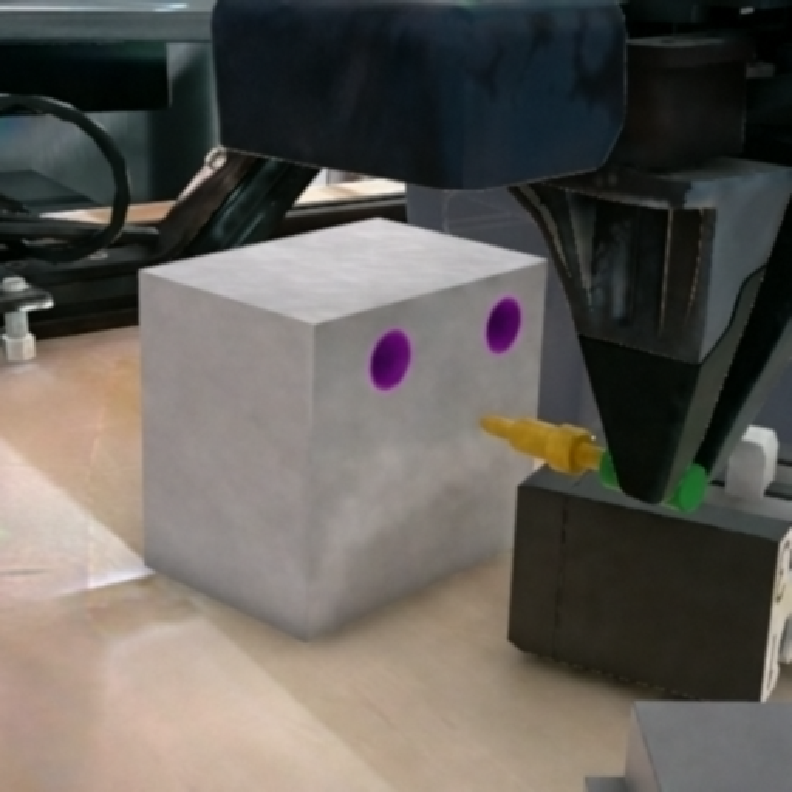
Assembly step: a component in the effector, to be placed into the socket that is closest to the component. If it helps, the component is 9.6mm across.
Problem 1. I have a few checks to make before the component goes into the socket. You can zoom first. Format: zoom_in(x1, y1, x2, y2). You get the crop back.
zoom_in(310, 270, 710, 670)
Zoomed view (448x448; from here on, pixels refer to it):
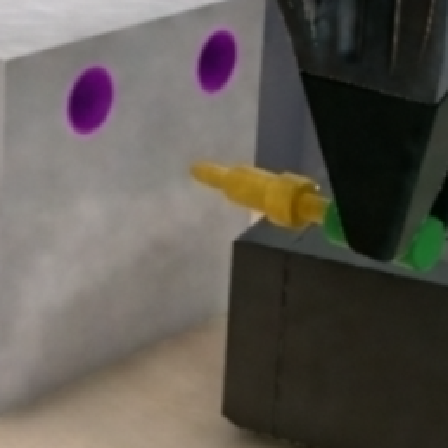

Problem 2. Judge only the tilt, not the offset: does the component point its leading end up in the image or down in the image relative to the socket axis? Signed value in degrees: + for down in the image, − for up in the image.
+1

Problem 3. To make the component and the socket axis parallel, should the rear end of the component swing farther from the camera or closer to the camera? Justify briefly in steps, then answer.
Leading end at (193, 169)
50 mm back along its center line: (401, 236)
If it were straight, that would be at (413, 243)
The difference has a component of 12.5 px closer to the camera
At about 2.79 px/mm, that's 12.5 / 2.79 = 4.5 mm
Its rear end leans asin(4.5 / 50) = 5° that way, so its leading end points farther from the camera
So: Farther

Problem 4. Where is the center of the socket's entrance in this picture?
(90, 100)

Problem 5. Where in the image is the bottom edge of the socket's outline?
(81, 130)

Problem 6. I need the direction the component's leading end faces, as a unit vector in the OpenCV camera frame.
[-0.69, -0.22, 0.69]

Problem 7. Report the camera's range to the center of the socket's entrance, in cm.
37.3 cm

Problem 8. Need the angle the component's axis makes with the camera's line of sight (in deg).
49°

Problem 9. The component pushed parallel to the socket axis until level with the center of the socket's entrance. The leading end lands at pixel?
(84, 133)

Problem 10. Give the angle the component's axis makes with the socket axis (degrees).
5°
